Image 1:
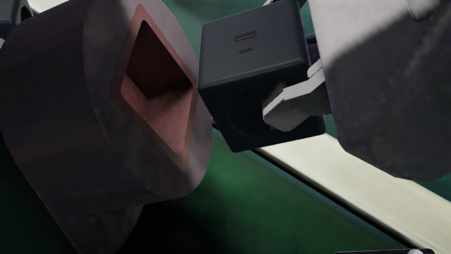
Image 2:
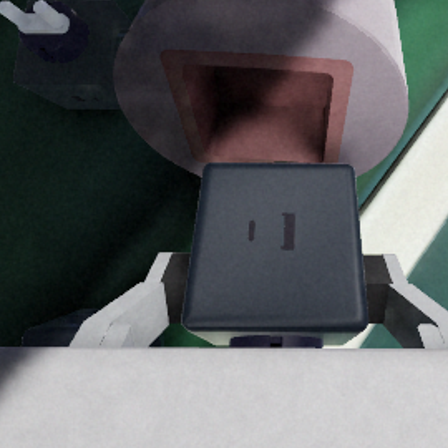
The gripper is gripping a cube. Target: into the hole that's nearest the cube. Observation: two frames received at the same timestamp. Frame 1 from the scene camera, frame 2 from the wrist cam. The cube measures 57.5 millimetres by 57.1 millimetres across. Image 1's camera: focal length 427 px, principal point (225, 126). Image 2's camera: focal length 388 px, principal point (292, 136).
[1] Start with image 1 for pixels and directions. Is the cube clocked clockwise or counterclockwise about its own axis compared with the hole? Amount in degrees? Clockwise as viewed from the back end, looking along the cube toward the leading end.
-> 0°
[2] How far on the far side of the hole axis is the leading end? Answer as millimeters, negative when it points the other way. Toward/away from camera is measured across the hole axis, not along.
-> 22
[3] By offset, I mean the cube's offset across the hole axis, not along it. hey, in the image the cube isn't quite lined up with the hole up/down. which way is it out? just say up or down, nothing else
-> down
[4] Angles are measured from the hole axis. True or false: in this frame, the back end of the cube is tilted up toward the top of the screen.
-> False
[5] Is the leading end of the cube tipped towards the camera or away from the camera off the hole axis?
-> Towards
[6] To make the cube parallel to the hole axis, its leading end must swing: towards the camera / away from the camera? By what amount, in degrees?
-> 7° away
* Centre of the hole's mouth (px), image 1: (162, 88)
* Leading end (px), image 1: (214, 89)
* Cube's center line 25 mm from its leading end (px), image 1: (255, 79)
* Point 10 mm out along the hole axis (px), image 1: (177, 84)
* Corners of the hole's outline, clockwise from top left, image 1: (142, 16), (193, 85), (181, 159), (118, 92)
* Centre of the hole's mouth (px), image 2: (260, 119)
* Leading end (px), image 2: (280, 190)
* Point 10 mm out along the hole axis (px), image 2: (257, 138)
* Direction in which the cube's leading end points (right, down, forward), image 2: [0.01, -0.84, 0.54]
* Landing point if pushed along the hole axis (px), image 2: (285, 150)
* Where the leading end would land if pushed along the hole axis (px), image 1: (183, 98)
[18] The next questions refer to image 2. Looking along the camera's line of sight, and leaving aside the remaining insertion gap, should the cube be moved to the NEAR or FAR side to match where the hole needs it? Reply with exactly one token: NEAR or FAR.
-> NEAR
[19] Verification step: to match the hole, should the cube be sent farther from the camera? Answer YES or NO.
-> NO
